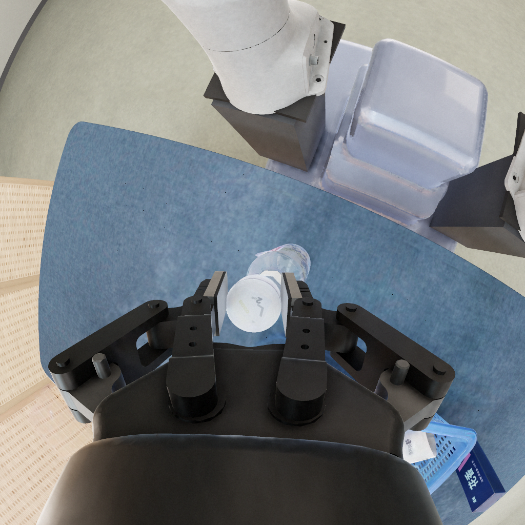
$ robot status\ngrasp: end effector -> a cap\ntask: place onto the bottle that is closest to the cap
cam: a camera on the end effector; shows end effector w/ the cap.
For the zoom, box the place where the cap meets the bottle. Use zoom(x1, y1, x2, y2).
zoom(220, 240, 320, 340)
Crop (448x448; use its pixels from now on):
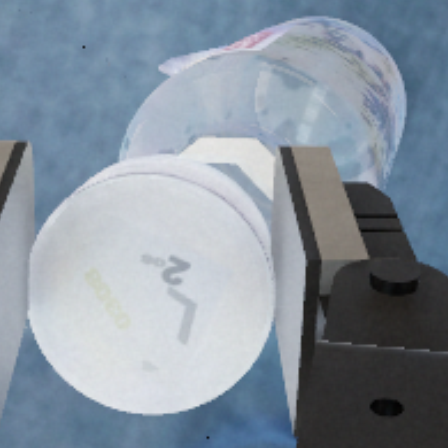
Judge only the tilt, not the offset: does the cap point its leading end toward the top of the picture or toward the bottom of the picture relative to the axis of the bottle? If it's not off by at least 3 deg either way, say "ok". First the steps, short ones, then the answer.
Leading end at (162, 264)
20 mm back along its center line: (148, 294)
If it were straight, that would be at (125, 303)
The difference has a component of 9.7 px toward the top of the picture
At about 7.27 px/mm, that's 9.7 / 7.27 = 1.3 mm
Its rear end leans asin(1.3 / 20) = 4° that way, so its leading end points toward the bottom of the picture
So: down
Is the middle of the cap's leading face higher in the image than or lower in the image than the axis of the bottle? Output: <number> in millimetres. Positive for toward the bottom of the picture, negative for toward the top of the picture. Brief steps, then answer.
Leading end at (162, 264), bottle at (208, 225)
Gap along the axis ≈ 36.9 mm
Pushed straight on, it lands at (213, 211)
Its miss has a component of 14.6 px toward the top of the picture
Scale that way ≈ 5.5 px/mm
Offset = 14.6 / 5.5 = 2.7 mm
So: -2.7
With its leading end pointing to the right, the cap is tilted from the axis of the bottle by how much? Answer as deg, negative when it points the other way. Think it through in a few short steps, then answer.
Leading end at (162, 264)
20 mm back along its center line: (148, 294)
If it were straight, that would be at (125, 303)
The difference has a component of 22.9 px to the right
At about 7.38 px/mm, that's 22.9 / 7.38 = 3.1 mm
Its rear end leans asin(3.1 / 20) = 9° that way, so its leading end points to the left
So: -9
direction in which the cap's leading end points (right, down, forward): [0.07, -0.06, 1.00]
